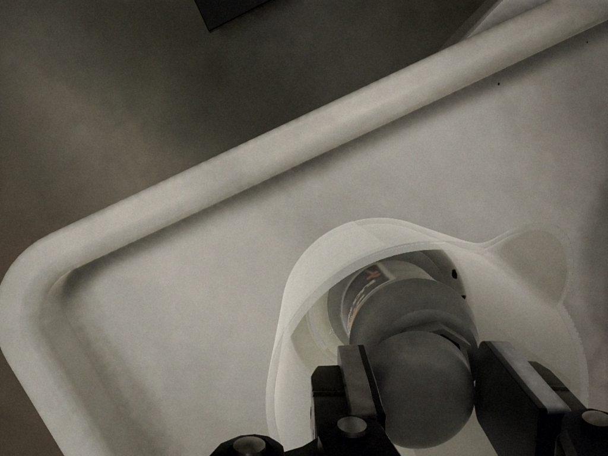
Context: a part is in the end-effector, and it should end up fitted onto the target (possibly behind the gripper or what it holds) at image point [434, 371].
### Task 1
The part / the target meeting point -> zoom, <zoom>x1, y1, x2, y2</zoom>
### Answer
<zoom>300, 236, 520, 456</zoom>
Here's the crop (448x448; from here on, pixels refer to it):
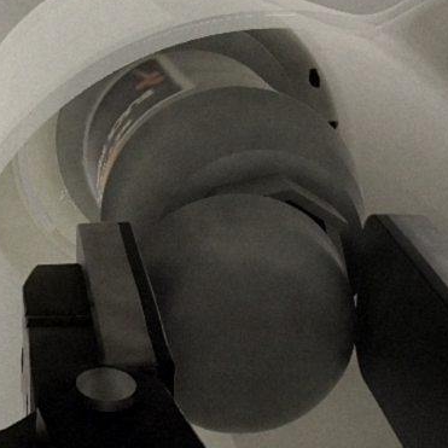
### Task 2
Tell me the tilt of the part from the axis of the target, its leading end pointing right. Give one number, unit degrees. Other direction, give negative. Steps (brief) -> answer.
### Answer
Leading end at (232, 303)
10 mm back along its center line: (249, 340)
If it were straight, that would be at (251, 337)
The difference has a component of 1.4 px left
At about 8.2 px/mm, that's 1.4 / 8.2 = 0.2 mm
Its tail end leans asin(0.2 / 10) = 1° that way, so its leading end points right
Answer: 1
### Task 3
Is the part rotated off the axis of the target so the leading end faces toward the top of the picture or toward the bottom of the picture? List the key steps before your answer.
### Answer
Leading end at (232, 303)
10 mm back along its center line: (249, 340)
If it were straight, that would be at (251, 337)
The difference has a component of 3.9 px toward the bottom of the picture
At about 7.84 px/mm, that's 3.9 / 7.84 = 0.5 mm
Its tail end leans asin(0.5 / 10) = 3° that way, so its leading end points toward the top of the picture
Answer: up
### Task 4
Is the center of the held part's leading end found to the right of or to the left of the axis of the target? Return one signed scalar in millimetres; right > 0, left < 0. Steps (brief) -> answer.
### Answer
Leading end at (232, 303), target at (273, 275)
Gap along the axis ≈ 6.5 mm
Pushed straight on, it lands at (220, 284)
Its miss has a component of 52.1 px left
Scale that way ≈ 7.45 px/mm
Offset = 52.1 / 7.45 = 7.0 mm
Answer: -7.0
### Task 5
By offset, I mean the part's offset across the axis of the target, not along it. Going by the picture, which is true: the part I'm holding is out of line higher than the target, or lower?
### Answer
lower
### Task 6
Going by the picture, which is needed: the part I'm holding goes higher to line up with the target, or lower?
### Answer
higher
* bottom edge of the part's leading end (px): (227, 410)
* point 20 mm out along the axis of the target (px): (317, 339)
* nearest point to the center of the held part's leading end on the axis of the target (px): (286, 294)
